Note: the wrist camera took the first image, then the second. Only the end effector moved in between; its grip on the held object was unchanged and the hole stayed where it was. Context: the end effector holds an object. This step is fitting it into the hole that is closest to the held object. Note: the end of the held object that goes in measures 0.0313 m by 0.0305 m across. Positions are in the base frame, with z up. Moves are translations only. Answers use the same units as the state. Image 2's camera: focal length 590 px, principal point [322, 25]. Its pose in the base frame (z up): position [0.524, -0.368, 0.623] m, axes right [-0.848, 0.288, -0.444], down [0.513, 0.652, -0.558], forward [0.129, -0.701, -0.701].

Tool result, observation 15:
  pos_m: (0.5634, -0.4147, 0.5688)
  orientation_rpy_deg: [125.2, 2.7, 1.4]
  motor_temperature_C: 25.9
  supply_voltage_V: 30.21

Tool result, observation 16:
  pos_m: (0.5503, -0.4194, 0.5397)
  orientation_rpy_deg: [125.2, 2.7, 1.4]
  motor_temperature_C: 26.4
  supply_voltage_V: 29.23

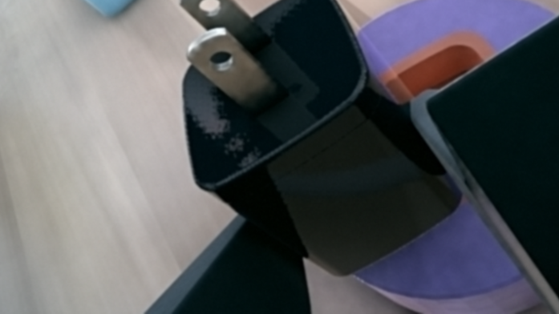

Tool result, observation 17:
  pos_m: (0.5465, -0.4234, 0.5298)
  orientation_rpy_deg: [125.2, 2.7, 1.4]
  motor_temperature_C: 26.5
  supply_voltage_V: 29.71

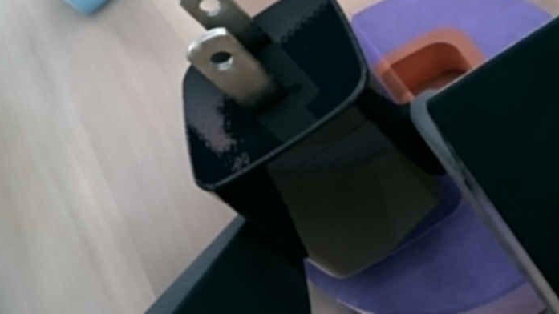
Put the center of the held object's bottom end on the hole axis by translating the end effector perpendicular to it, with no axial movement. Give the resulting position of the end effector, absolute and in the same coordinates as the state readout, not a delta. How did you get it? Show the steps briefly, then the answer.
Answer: Now at (0.5465, -0.4234, 0.5298)
Move by (-0.0111, -0.0119, 0.0000)
x: 0.5465 - 0.0111 = 0.5354
y: -0.4234 - 0.0119 = -0.4353
z: 0.5298 + 0.0000 = 0.5298
Answer: (0.5354, -0.4353, 0.5298)
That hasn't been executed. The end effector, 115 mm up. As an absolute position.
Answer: (0.5465, -0.4234, 0.6448)
